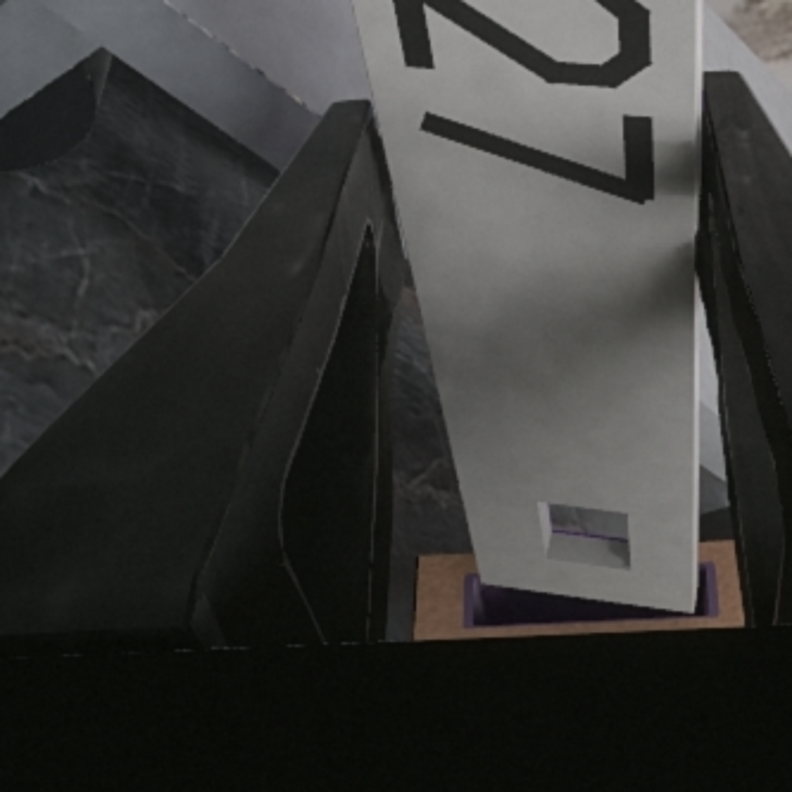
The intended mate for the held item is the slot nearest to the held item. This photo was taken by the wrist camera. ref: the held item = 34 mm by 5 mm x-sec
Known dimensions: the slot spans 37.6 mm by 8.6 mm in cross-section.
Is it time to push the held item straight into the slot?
No. Twist the held item 10.9 degrees counterclockwise, as seen from its back end. Then push it straight in.
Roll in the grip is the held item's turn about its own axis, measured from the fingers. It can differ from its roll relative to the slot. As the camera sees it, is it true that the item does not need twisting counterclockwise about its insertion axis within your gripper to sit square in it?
No
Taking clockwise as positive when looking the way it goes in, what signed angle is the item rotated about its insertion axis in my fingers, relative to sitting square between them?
11.1°
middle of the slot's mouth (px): (589, 595)
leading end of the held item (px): (588, 584)
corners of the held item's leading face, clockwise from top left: (486, 555), (697, 584), (694, 613), (480, 584)
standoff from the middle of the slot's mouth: 4.4 mm
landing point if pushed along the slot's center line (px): (590, 596)
